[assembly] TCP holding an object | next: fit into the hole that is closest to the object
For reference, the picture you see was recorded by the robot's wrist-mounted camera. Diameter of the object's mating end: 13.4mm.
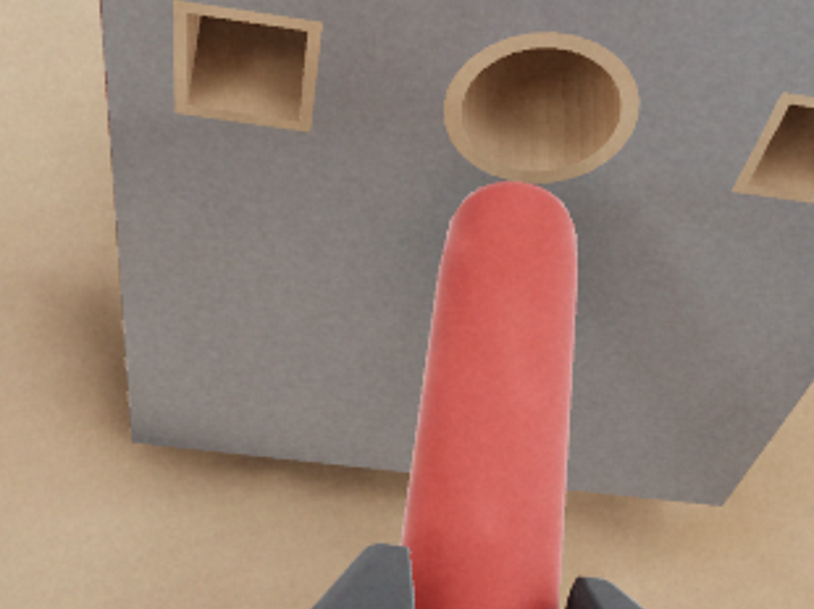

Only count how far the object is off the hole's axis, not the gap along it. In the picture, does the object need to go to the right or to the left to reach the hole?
It needs to go to the right.
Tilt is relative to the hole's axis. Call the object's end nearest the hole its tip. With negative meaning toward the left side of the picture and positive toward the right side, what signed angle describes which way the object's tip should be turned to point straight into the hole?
-4°
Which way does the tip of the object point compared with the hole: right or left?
Right
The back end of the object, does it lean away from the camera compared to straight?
No
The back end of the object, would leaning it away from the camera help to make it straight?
Yes
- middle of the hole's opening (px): [540, 112]
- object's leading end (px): [513, 221]
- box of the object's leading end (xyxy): [452, 176, 574, 264]
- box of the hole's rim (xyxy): [461, 47, 621, 171]
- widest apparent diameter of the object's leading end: 123 px
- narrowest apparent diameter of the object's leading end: 88 px
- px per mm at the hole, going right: 9.8
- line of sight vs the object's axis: 46°
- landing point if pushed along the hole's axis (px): [512, 113]
